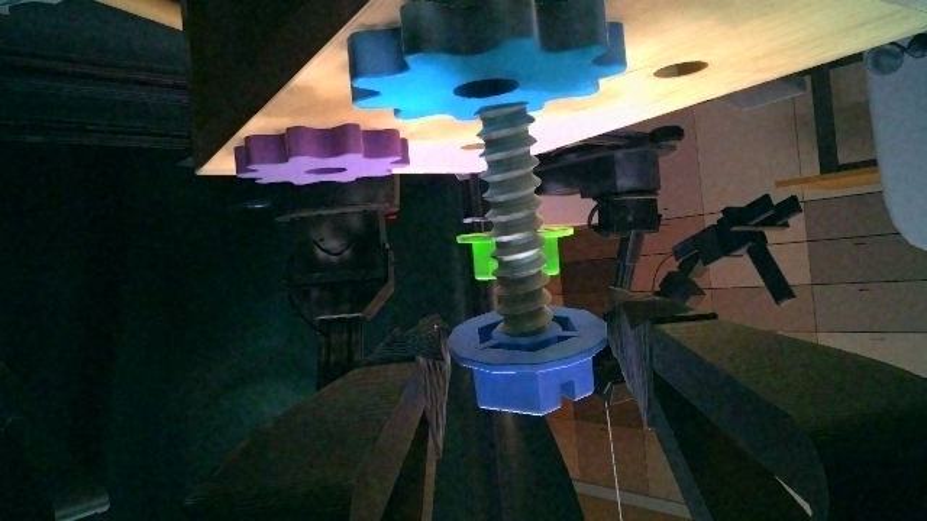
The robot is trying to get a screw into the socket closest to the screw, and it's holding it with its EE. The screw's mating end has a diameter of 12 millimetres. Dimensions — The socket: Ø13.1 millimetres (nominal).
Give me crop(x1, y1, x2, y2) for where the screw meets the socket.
crop(330, 0, 660, 330)
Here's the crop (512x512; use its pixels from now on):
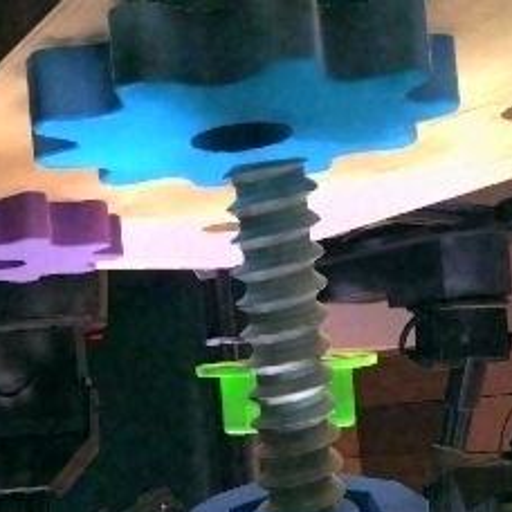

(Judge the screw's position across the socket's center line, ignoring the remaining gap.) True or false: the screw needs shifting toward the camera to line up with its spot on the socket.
False

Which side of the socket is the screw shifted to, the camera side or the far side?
The camera side, 3 mm.

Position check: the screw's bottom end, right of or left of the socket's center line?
Right

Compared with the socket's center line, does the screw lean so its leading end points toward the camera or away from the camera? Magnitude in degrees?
14.3° toward

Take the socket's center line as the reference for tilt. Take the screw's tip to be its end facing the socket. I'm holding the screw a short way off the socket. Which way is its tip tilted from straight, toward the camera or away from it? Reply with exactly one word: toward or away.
toward

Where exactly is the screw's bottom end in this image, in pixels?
[264, 161]

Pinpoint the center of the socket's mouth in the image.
[241, 138]

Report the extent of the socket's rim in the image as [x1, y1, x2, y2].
[189, 122, 293, 152]

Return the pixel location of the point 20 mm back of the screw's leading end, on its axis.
[280, 319]

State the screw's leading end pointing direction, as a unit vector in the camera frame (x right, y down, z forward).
[-0.12, -0.96, -0.24]

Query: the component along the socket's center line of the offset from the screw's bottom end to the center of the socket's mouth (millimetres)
4

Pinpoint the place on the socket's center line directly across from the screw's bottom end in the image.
[244, 168]

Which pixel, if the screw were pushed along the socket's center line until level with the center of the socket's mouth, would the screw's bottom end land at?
[261, 129]
